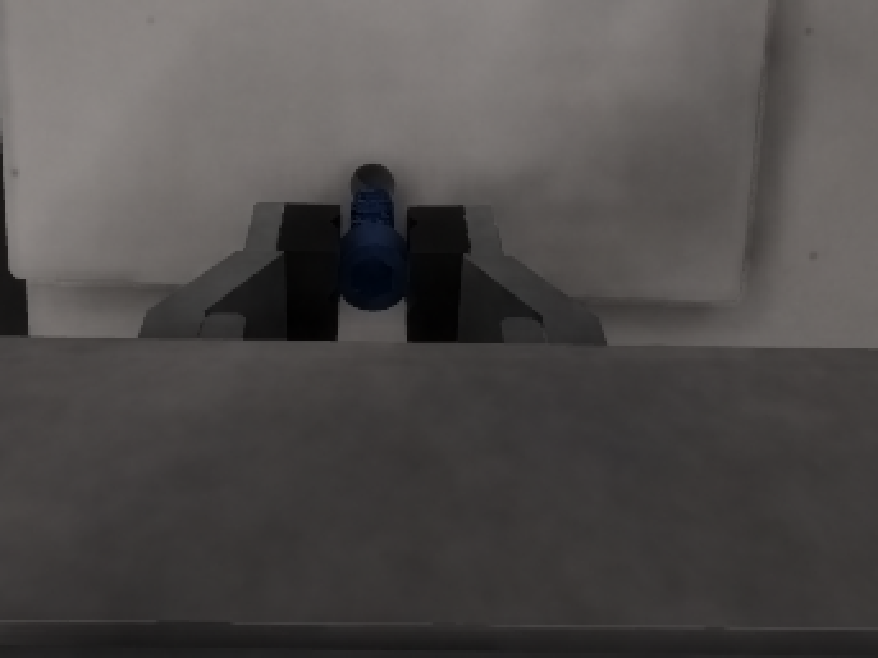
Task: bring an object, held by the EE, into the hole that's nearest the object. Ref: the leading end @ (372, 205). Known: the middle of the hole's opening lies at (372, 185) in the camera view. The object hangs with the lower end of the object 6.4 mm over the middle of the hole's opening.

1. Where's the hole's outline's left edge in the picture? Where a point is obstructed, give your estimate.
(350, 182)
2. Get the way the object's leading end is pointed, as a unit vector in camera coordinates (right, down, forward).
[-0.02, -0.31, 0.95]
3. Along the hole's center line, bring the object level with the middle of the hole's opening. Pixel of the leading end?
(374, 196)
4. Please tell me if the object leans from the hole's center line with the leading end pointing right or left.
Left
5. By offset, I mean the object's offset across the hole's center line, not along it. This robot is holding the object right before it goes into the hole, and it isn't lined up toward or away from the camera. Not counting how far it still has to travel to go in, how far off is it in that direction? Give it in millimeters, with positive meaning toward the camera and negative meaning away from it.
-2 mm
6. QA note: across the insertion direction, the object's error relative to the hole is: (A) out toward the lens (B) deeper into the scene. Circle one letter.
B
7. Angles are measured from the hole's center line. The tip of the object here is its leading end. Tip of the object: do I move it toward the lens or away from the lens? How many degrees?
Away from the lens, 6.7°
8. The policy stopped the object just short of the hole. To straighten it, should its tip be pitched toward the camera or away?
Its tip should be pitched away from the camera.
